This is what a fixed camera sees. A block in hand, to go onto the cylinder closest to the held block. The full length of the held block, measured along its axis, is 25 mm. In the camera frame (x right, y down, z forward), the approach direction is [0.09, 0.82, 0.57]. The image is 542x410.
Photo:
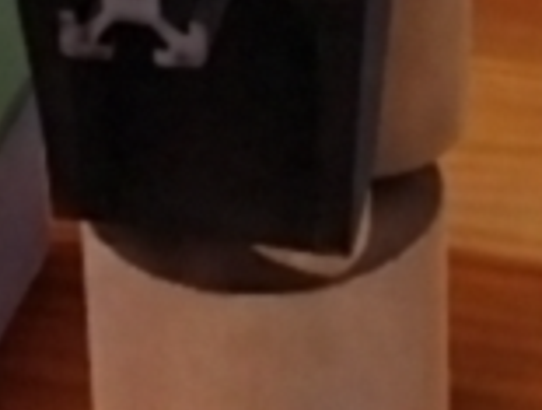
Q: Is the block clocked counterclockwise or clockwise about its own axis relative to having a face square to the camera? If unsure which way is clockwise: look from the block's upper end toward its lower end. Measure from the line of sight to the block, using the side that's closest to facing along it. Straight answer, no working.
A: clockwise
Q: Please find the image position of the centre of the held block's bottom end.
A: (270, 163)
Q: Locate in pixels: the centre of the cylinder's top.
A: (261, 187)
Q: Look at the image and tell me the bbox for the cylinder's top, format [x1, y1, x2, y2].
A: [81, 87, 444, 293]
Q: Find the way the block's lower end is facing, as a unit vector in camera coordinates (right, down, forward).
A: [0.07, 0.82, 0.57]
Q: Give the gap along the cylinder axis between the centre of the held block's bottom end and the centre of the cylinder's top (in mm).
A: 2.5 mm
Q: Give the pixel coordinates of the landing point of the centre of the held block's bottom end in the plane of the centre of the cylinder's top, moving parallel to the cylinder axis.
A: (271, 189)
